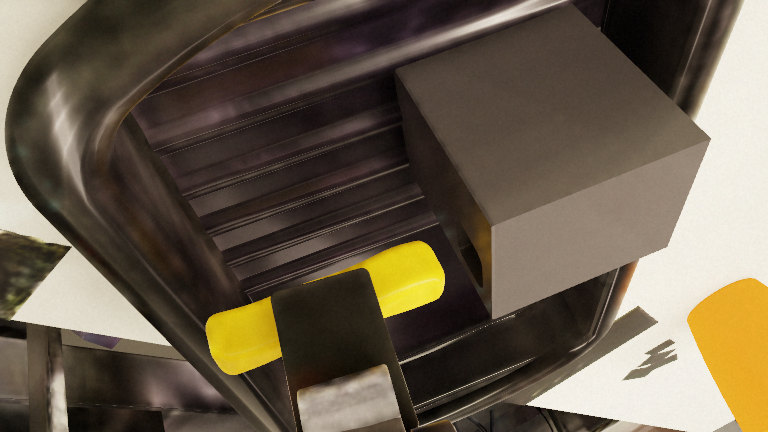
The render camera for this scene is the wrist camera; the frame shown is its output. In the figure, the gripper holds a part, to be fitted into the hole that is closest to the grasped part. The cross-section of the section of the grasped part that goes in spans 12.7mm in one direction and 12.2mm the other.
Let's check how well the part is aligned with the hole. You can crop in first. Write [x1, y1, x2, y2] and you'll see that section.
[340, 160, 520, 340]
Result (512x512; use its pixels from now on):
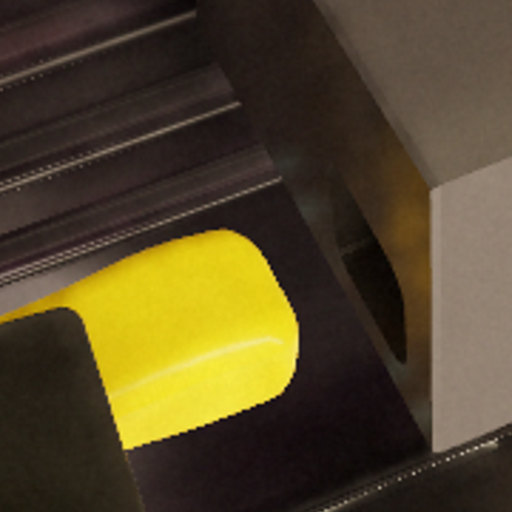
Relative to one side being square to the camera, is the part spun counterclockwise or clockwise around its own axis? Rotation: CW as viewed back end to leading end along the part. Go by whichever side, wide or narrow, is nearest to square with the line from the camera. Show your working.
Across its leading end, its midline runs from (253, 248) to (308, 356)
Square to the camera, that would run from (256, 239) to (304, 363)
So it's rolled about 25° counterclockwise
Final answer: counterclockwise
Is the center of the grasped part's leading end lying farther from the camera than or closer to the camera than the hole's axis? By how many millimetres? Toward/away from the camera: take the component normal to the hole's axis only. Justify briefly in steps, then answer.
Leading end at (280, 301), hole at (367, 266)
Gap along the axis ≈ 8.3 mm
Pushed straight in, it lands at (374, 263)
Its miss has a component of 7.2 px closer to the camera
Scale that way ≈ 2.56 px/mm
Offset = 7.2 / 2.56 = 2.8 mm
Final answer: closer, 2.8 mm
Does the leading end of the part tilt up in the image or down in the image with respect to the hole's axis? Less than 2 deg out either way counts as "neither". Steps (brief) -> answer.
Leading end at (280, 301)
10 mm back along its center line: (166, 344)
If it were straight, that would be at (166, 347)
The difference has a component of 2.6 px up in the image
At about 12.57 px/mm, that's 2.6 / 12.57 = 0.2 mm
Its back end leans asin(0.2 / 10) = 1° that way, so its leading end points down in the image
Final answer: neither
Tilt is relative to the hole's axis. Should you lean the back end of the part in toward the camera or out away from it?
away
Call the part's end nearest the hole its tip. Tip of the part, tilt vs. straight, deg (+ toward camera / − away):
-4°
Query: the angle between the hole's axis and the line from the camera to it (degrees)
78 deg
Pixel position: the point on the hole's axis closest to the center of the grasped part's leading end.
(275, 303)
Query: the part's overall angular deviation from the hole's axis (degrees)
4 deg
